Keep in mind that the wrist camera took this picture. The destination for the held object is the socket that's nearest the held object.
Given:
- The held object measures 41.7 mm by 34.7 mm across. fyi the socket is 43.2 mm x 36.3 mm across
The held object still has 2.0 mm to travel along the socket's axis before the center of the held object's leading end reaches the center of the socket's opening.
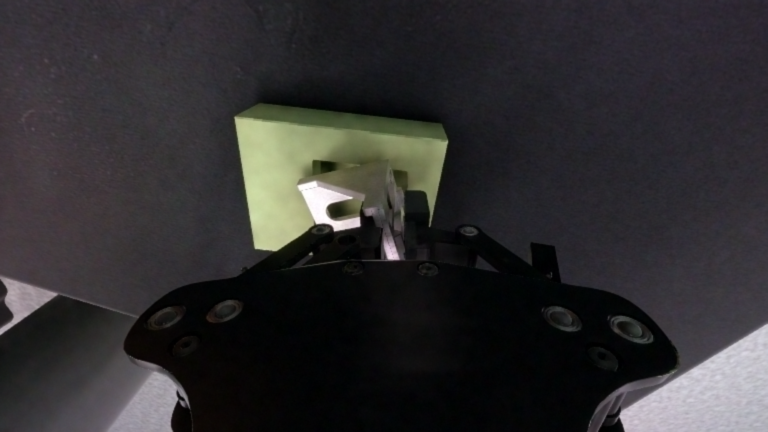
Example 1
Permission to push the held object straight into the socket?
Not yet. Turn the held object 21° clockwise, as seen from its back end. Move the held object 1.4 mm right and 1.4 mm to the far side. Then guide it straight in.

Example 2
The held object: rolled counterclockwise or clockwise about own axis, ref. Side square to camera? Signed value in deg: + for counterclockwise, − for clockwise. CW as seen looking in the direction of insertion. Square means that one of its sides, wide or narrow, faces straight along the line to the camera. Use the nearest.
31

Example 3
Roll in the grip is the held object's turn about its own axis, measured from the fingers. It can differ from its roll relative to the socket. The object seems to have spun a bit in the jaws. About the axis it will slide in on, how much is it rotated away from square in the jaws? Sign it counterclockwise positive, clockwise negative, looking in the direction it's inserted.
14°
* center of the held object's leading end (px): x=357, y=200
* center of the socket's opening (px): x=360, y=202
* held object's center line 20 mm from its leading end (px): x=350, y=225
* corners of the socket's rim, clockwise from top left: x=311, y=159, x=413, y=170, x=402, y=239, x=313, y=229
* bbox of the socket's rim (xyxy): [311, 159, 413, 239]
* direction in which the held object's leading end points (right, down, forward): [0.05, -0.52, 0.85]
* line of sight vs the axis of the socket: 30°
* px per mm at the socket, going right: 2.2
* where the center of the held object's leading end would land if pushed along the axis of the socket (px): x=357, y=198
